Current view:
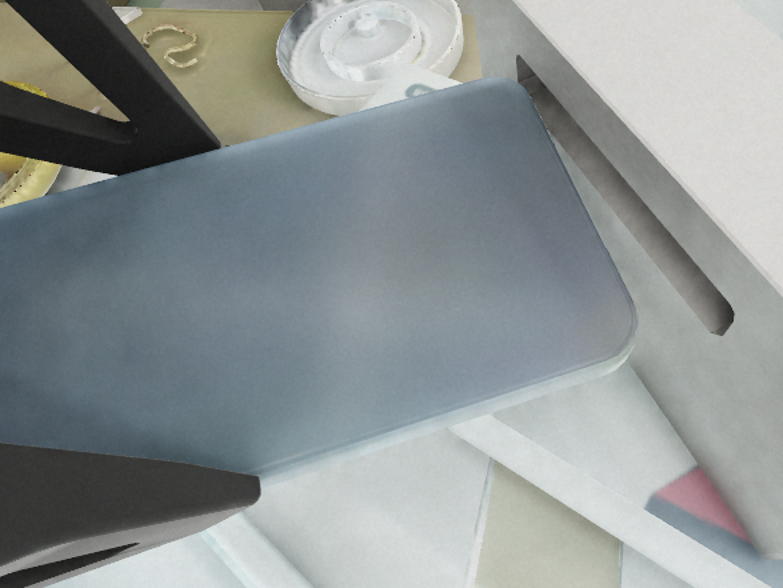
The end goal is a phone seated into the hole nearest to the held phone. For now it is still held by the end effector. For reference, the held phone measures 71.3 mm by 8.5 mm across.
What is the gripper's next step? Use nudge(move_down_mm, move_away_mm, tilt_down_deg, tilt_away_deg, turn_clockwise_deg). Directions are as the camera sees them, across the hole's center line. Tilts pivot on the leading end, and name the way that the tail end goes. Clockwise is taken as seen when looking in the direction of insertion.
nudge(-0.2, -0.4, 9, -3, -1)

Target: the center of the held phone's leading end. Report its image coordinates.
(575, 195)

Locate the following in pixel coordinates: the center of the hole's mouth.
(605, 179)

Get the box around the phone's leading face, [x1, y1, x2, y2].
[523, 84, 645, 337]

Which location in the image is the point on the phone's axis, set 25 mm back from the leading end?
(455, 230)

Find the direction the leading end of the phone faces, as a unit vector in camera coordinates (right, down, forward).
[0.95, -0.29, 0.09]

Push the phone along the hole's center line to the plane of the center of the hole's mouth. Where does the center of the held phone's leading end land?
(604, 181)

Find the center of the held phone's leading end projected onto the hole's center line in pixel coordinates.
(576, 193)
